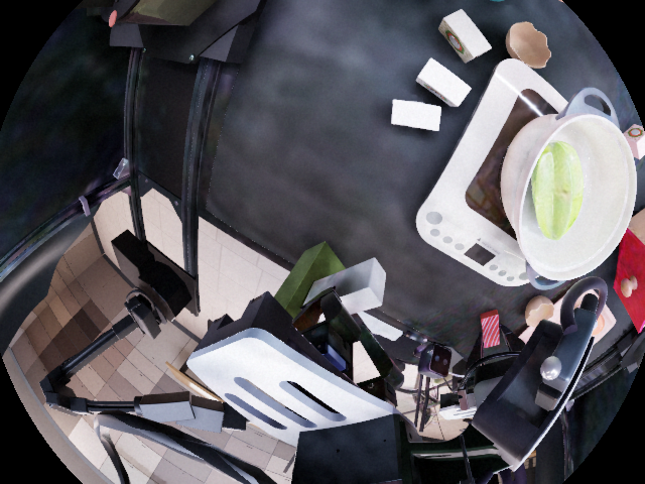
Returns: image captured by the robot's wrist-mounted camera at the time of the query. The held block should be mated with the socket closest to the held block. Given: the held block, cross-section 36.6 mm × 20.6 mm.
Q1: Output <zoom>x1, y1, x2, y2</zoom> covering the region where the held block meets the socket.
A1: <zoom>240, 230, 390, 380</zoom>
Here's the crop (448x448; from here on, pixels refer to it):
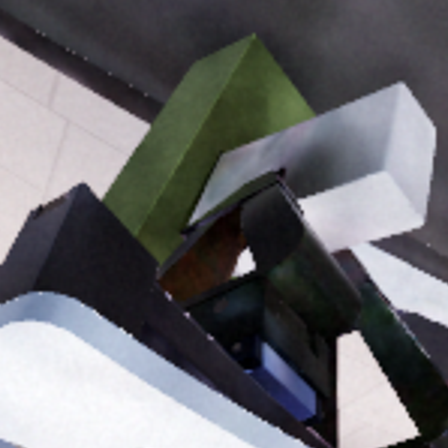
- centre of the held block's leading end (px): (221, 215)
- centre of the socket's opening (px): (221, 211)
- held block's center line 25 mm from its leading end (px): (284, 195)
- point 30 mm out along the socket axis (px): (296, 188)
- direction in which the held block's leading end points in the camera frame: [-0.75, 0.39, 0.53]
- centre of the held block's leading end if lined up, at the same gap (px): (223, 210)
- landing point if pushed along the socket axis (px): (218, 216)
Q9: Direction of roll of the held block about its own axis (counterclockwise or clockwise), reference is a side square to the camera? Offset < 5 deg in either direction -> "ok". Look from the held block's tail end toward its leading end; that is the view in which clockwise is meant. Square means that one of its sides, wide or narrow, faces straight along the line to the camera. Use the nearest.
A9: counterclockwise
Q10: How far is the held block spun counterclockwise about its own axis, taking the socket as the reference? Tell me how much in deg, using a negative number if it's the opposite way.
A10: +1.5
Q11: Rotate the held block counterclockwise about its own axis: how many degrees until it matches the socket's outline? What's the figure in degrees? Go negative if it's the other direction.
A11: -1.5
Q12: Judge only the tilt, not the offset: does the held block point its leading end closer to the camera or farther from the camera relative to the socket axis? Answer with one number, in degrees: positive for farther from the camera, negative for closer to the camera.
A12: -0.7
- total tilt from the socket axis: 1.4 deg
